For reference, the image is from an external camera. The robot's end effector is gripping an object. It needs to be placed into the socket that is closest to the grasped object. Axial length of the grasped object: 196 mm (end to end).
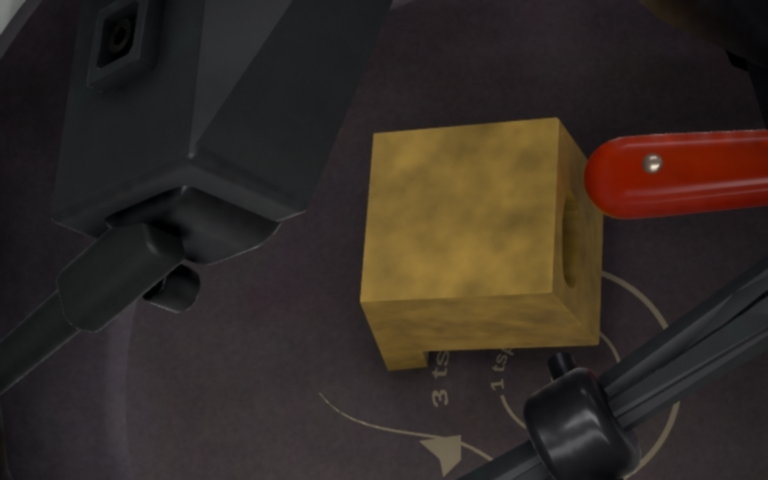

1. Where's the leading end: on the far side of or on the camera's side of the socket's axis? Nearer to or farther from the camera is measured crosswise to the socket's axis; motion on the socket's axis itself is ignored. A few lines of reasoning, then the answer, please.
Leading end at (584, 181), socket at (570, 238)
Gap along the axis ≈ 2.7 mm
Pushed straight in, it lands at (573, 181)
Its miss has a component of 6.5 px away from the camera
Scale that way ≈ 1.15 px/mm
Offset = 6.5 / 1.15 = 5.7 mm
Answer: Far side

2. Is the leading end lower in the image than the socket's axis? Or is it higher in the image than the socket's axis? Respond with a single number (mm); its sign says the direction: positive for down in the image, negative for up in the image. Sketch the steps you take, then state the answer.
Leading end at (584, 181), socket at (570, 238)
Gap along the axis ≈ 2.7 mm
Pushed straight in, it lands at (573, 181)
Its miss has a component of 56.8 px up in the image
Scale that way ≈ 4.32 px/mm
Offset = 56.8 / 4.32 = 13.1 mm
Answer: -13.1
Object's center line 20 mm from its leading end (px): (670, 174)
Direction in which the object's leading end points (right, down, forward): [-0.94, 0.06, 0.34]
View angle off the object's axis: 77°
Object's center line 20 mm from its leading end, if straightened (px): (669, 174)
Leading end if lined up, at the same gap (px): (582, 238)
